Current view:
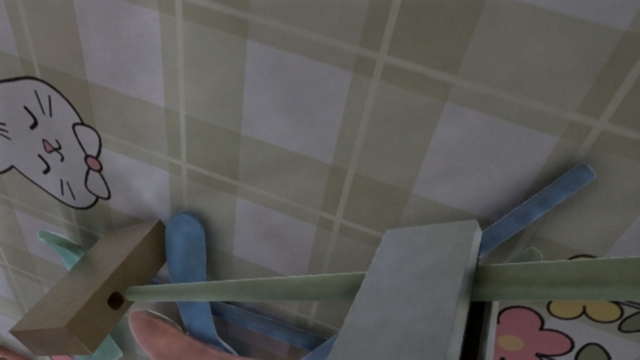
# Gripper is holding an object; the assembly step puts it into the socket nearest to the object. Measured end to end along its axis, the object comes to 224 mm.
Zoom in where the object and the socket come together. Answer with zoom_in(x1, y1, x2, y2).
zoom_in(80, 250, 180, 350)
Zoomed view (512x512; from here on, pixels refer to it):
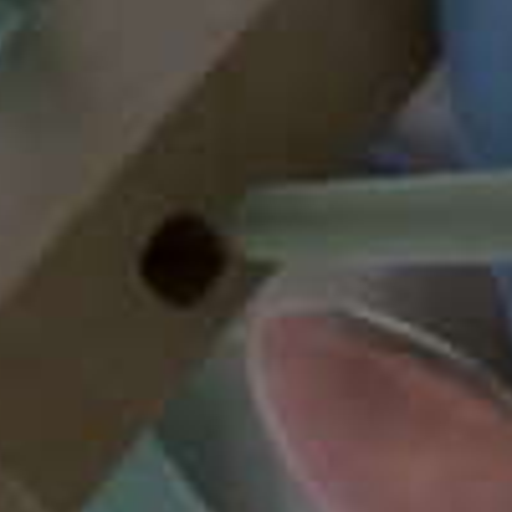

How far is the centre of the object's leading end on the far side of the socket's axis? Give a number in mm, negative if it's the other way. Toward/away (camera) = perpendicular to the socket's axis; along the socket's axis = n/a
2.3

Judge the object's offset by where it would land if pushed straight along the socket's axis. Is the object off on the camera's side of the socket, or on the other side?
the other side
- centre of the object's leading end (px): (252, 224)
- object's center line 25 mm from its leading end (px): (462, 218)
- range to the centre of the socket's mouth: 20.3 cm

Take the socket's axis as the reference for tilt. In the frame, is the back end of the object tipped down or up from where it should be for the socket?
down

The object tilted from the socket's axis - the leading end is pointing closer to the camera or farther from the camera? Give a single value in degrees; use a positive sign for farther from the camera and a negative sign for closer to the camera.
3

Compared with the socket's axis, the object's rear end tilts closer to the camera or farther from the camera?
closer
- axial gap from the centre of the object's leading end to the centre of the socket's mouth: 5.2 mm
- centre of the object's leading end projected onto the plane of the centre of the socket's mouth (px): (209, 230)
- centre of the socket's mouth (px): (183, 260)
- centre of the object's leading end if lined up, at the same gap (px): (226, 255)
